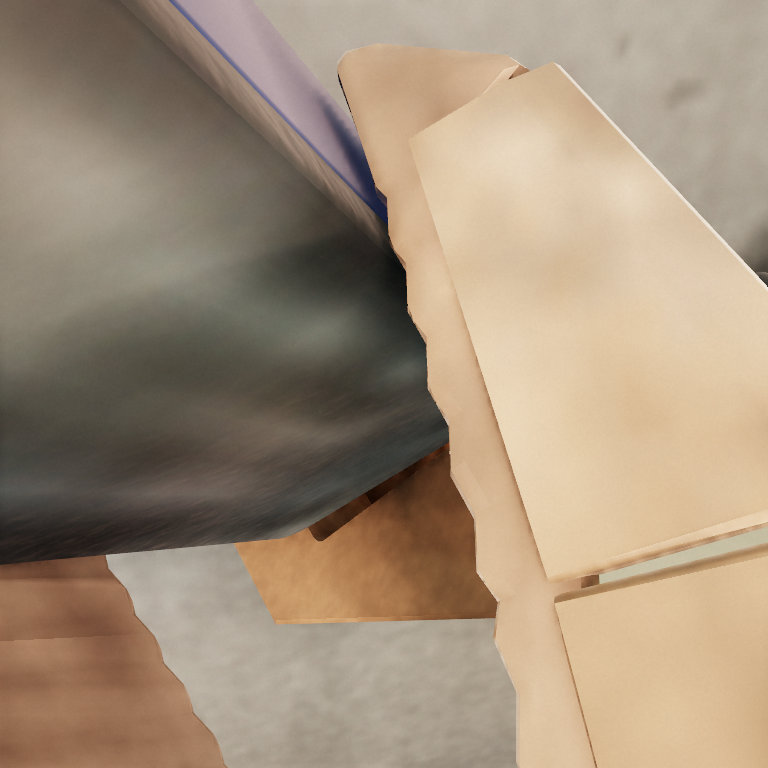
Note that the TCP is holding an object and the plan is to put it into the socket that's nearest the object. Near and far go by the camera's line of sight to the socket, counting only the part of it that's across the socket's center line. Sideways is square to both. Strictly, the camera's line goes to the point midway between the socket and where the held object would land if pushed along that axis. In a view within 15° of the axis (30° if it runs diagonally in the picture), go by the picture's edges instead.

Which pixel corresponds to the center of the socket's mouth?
(381, 387)
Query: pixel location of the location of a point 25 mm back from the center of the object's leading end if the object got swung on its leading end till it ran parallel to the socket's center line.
(299, 354)
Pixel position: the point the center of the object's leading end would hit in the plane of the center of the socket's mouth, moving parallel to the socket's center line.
(387, 394)
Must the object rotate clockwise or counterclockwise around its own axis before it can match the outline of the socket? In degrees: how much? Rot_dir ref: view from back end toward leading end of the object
6° counterclockwise
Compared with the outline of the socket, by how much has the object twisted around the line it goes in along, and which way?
Clockwise, 6°.
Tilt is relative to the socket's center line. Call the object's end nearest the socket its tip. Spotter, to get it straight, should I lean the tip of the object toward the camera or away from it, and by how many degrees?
Toward the camera, 3°
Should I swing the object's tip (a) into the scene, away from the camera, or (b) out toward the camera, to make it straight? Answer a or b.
b
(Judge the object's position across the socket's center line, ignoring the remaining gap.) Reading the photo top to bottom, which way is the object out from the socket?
Toward the bottom
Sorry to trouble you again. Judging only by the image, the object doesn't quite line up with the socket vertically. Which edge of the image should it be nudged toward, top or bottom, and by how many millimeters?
Top, 0.8 mm
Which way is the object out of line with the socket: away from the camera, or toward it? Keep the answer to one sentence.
It is out of line toward the camera.
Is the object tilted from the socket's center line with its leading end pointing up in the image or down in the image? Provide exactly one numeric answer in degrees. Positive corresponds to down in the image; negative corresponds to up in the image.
-1
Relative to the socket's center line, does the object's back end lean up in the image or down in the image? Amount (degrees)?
1° down
